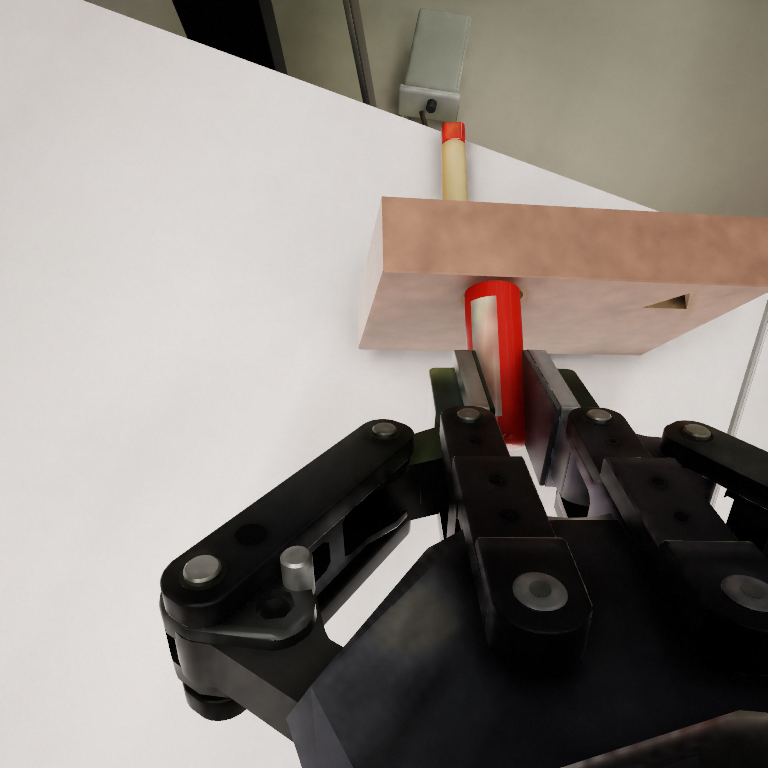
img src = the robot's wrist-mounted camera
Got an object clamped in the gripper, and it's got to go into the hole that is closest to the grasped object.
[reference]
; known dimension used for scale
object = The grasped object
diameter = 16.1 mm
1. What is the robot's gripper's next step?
Swing the object's rear end 4° away from the viewer, pivoting on its leading end. Shift the object 8.7 mm away from the viewer. Then push it straight in.
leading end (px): [491, 292]
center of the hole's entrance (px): [493, 297]
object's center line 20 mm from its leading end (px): [495, 355]
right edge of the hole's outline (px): [523, 294]
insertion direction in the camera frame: [-0.02, -0.97, 0.23]
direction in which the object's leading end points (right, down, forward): [0.01, -0.96, 0.29]
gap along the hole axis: 1.7 mm
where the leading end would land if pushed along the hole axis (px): [491, 286]
